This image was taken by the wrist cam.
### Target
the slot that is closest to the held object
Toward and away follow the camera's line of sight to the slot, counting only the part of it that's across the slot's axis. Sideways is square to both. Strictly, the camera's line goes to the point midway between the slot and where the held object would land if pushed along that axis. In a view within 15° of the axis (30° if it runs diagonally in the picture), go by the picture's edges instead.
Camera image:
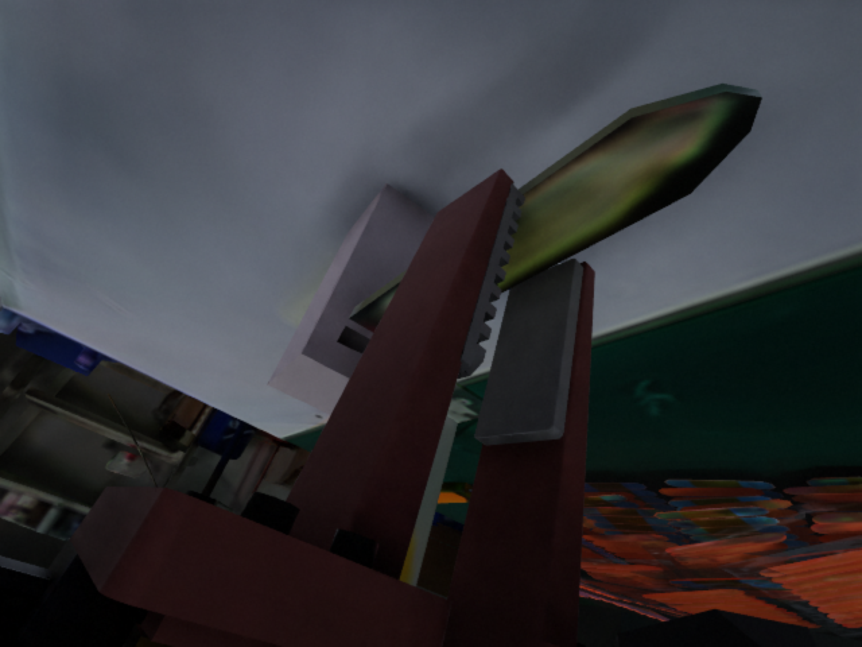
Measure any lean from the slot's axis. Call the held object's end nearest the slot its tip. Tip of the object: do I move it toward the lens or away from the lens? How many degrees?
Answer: Away from the lens, 12°

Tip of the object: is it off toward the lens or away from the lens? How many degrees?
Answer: Toward the lens, 12°

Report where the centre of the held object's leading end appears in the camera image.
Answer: (375, 329)

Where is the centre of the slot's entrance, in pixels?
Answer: (369, 349)

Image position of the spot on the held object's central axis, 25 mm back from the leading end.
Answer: (435, 292)

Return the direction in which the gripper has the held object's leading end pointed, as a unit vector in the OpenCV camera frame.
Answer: [-0.68, 0.39, 0.62]

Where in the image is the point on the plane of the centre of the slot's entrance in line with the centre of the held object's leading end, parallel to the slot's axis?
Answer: (363, 338)

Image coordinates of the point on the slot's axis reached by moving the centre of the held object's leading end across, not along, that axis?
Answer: (382, 340)
